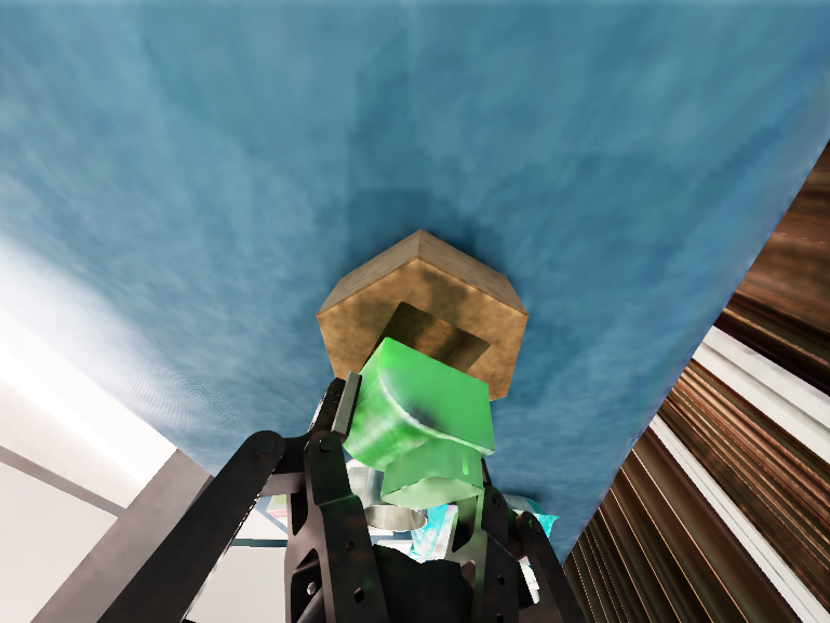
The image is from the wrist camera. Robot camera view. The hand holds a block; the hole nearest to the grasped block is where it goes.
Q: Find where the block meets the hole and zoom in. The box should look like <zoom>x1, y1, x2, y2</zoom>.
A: <zoom>260, 220, 590, 550</zoom>
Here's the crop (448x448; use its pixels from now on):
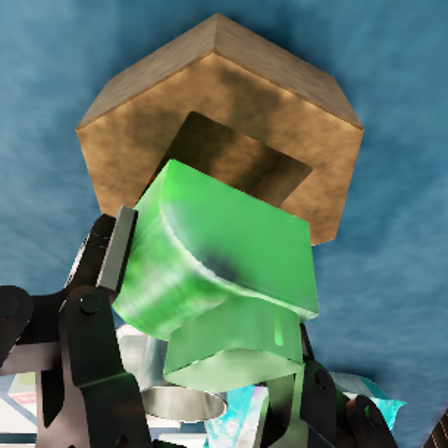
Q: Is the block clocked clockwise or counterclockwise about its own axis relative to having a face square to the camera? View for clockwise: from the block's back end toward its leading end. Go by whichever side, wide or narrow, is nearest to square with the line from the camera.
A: clockwise
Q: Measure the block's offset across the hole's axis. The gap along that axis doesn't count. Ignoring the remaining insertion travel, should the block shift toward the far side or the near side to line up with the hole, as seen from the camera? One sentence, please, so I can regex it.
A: It should shift toward the near side.
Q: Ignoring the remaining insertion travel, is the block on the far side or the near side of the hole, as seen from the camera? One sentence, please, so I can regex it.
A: It is on the far side.
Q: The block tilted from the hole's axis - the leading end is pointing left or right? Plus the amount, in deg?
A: right, 3.0°
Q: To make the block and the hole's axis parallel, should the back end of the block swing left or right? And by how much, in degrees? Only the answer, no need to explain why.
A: right, 3.0°
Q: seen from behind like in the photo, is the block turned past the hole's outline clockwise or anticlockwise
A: clockwise
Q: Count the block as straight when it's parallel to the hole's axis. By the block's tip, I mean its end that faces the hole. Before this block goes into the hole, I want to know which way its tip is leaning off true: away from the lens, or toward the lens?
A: Toward the lens
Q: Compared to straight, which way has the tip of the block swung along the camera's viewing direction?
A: Toward the camera
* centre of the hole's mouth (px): (217, 189)
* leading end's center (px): (202, 229)
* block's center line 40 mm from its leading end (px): (187, 331)
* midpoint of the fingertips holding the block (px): (196, 255)
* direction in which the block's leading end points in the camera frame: [0.11, -0.64, 0.76]
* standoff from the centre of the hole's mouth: 21.6 mm
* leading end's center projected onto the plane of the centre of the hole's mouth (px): (205, 193)
